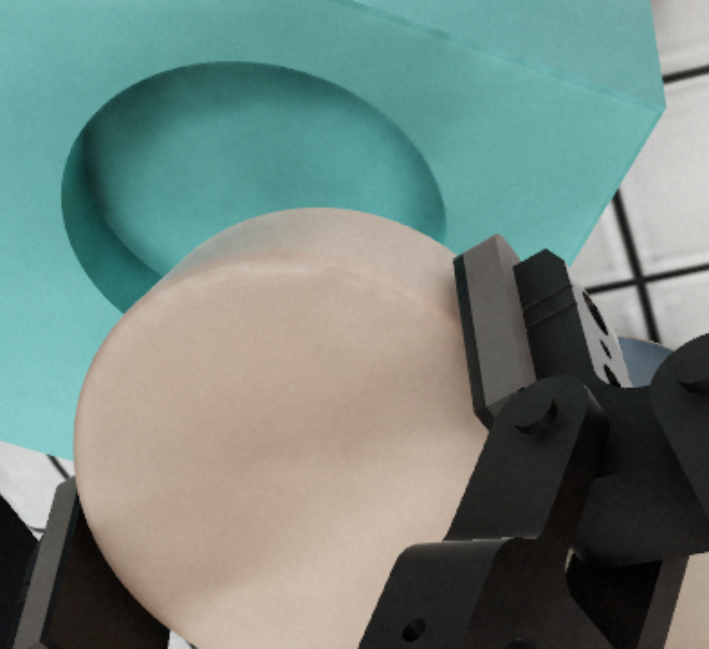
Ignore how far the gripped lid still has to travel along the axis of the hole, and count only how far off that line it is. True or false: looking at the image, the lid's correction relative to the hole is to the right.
False

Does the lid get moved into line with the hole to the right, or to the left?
left

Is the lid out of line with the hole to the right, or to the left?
right

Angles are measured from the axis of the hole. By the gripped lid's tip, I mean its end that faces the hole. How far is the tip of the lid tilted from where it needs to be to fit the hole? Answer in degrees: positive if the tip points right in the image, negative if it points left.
+9°

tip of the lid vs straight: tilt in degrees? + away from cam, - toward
+22°

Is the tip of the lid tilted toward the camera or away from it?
away

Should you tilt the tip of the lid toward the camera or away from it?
toward
